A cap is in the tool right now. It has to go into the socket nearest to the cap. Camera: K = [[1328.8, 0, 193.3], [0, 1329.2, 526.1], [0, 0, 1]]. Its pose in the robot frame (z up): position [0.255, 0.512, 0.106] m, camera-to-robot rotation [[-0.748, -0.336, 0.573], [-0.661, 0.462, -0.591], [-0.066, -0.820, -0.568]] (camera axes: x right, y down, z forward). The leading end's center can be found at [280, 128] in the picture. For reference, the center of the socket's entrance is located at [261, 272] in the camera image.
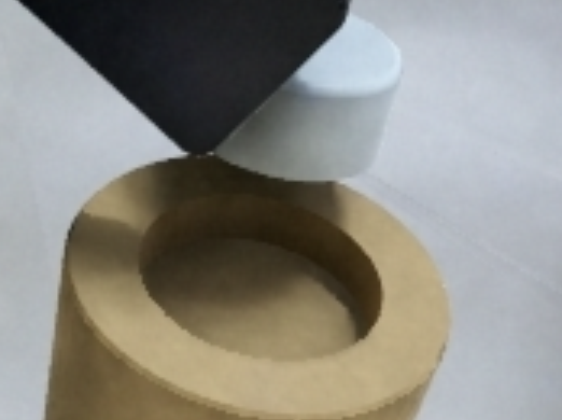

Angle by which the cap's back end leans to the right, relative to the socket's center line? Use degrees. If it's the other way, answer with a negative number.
-1
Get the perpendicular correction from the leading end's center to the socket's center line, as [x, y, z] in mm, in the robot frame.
[-8.3, 11.0, -3.7]
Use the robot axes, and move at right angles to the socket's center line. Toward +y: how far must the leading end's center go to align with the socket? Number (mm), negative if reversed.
11
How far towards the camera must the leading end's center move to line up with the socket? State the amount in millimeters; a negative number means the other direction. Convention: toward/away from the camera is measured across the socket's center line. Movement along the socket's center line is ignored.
14
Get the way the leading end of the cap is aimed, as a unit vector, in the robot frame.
[0.28, 0.03, -0.96]
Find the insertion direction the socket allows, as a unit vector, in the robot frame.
[0.35, -0.05, -0.93]
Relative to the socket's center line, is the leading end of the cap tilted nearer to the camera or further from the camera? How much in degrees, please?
6 deg nearer
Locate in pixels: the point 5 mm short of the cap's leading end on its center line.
[290, 84]
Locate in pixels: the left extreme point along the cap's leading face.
[181, 103]
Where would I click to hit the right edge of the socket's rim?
[382, 304]
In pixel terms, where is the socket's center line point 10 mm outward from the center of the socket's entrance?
[282, 194]
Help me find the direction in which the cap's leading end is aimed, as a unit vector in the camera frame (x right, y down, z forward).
[-0.17, 0.71, 0.69]
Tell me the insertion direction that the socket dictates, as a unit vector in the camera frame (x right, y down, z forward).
[-0.17, 0.62, 0.76]
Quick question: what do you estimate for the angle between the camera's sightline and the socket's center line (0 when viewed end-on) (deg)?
51
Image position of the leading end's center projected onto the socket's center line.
[278, 210]
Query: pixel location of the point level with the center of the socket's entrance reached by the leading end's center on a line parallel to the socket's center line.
[264, 190]
